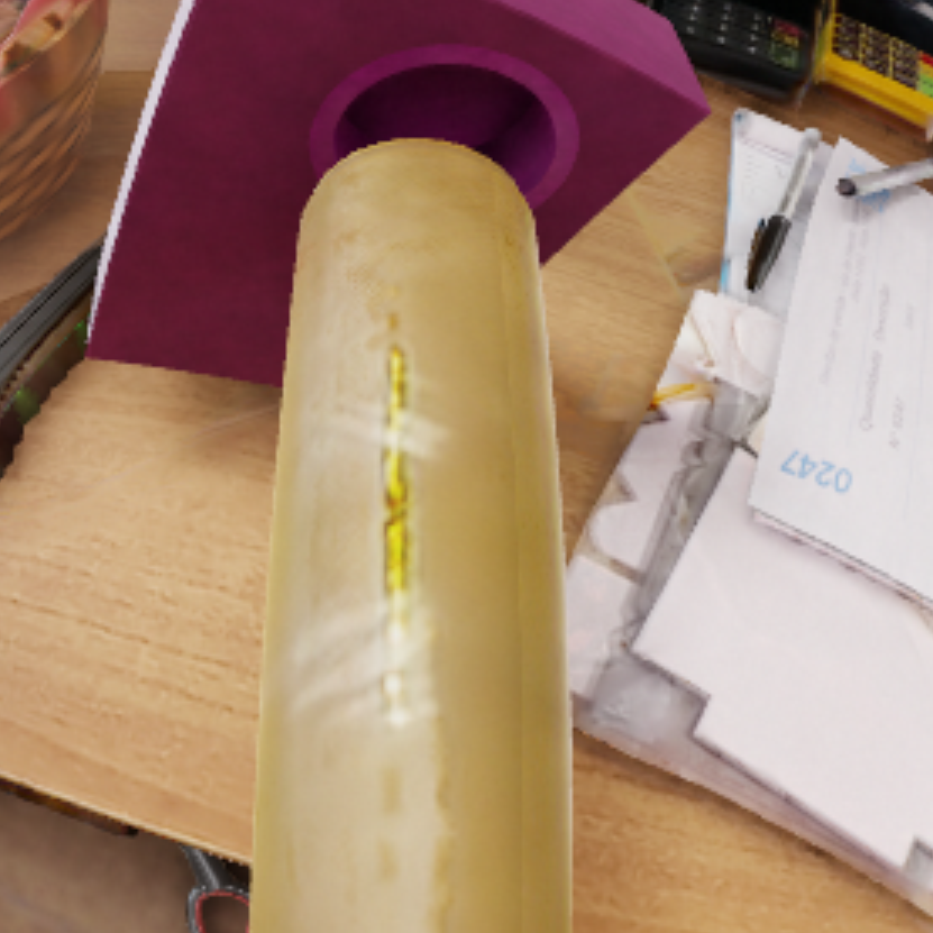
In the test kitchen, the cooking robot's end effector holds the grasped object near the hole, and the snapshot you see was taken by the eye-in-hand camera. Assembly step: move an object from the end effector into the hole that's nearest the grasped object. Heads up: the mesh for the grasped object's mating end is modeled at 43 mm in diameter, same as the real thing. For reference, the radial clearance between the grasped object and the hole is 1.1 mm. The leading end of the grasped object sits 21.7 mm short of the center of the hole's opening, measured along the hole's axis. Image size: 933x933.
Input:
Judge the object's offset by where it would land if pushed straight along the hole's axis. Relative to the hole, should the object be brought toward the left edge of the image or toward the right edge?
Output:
It should be brought toward the right edge.
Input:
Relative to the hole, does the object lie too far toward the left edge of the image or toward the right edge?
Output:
It lies too far toward the left edge.
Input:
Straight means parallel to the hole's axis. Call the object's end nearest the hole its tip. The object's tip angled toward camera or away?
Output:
away
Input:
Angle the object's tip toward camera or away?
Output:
toward
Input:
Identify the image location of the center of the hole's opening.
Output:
(445, 148)
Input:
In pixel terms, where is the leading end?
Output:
(417, 219)
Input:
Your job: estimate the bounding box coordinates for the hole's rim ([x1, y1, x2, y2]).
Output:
[332, 64, 556, 220]
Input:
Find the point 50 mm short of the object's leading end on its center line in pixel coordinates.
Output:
(417, 435)
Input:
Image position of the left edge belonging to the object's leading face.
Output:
(311, 227)
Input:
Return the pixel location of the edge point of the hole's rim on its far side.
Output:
(451, 220)
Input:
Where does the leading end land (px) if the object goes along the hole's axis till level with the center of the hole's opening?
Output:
(411, 147)
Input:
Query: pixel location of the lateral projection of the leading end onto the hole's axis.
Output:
(453, 220)
